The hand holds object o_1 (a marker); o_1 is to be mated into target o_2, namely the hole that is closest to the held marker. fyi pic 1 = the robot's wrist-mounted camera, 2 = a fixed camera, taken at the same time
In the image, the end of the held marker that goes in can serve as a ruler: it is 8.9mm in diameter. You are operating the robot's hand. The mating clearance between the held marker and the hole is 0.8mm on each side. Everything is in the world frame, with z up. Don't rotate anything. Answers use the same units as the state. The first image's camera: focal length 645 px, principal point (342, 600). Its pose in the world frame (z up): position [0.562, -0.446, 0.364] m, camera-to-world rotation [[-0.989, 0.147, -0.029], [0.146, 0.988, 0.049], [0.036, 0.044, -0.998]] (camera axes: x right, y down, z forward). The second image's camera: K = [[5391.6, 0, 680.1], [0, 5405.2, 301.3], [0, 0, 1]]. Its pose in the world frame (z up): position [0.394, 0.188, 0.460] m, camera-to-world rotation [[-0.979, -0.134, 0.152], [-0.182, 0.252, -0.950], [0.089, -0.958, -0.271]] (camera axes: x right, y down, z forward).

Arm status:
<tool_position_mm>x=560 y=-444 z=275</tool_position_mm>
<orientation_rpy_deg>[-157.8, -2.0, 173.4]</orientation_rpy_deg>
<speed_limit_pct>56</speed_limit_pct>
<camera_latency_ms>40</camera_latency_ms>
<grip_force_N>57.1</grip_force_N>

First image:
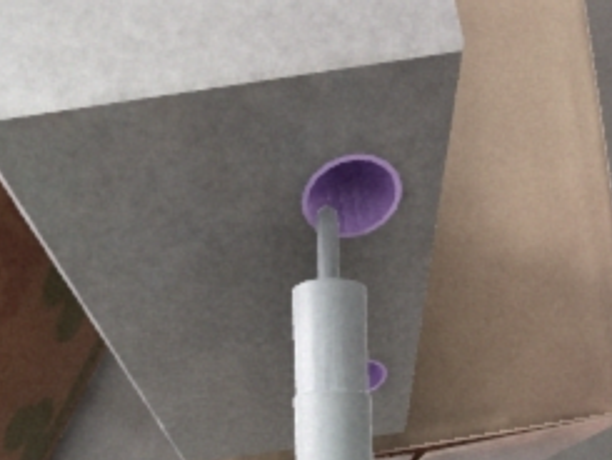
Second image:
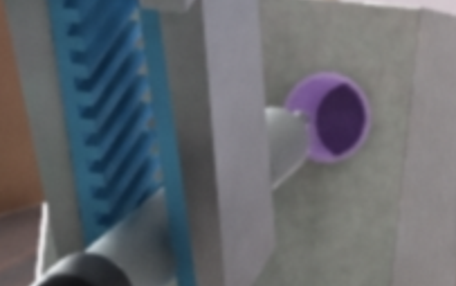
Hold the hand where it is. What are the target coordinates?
x=560 y=-444 z=275

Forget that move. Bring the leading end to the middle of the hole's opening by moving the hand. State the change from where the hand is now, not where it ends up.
x=-3 y=0 z=0
